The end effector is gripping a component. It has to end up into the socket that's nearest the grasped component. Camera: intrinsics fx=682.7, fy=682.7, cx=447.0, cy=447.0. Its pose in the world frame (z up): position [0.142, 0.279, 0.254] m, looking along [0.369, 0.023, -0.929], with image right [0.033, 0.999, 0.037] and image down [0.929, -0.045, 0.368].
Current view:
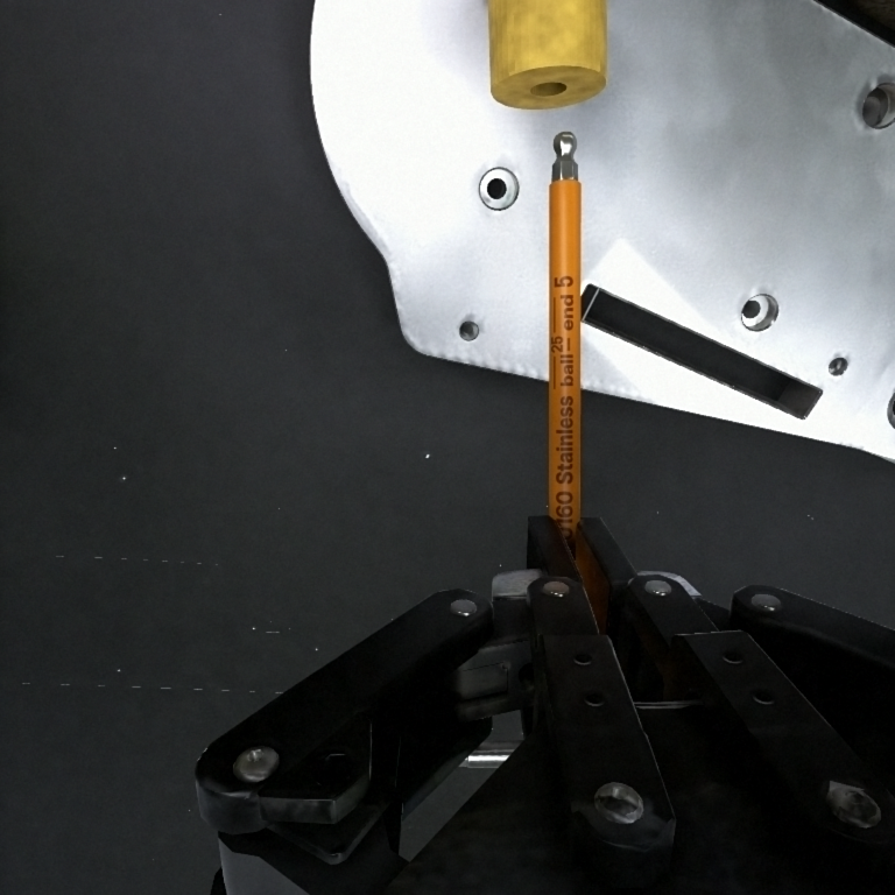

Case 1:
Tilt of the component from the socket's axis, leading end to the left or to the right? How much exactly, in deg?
1° right
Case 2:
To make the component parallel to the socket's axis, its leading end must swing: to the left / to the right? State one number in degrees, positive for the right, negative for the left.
-1
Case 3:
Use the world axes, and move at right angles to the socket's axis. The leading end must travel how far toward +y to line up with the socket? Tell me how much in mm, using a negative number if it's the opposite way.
-3.7
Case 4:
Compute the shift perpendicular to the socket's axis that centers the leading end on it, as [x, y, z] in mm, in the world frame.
[0.2, -3.7, -0.8]
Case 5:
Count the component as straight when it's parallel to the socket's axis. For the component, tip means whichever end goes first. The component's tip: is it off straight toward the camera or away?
Away, by 3°.
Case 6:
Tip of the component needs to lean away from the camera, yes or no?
No
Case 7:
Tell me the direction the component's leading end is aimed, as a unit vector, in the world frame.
[-0.96, 0.03, -0.29]
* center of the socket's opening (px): (548, 89)
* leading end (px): (565, 134)
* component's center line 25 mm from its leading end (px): (565, 239)
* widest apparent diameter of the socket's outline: 37 px
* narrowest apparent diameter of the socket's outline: 13 px
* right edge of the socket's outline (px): (566, 87)
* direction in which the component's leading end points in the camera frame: [-0.01, -1.00, -0.08]
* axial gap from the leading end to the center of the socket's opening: 10.6 mm
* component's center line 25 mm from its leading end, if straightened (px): (566, 240)
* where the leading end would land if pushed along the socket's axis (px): (564, 87)
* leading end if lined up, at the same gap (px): (549, 135)
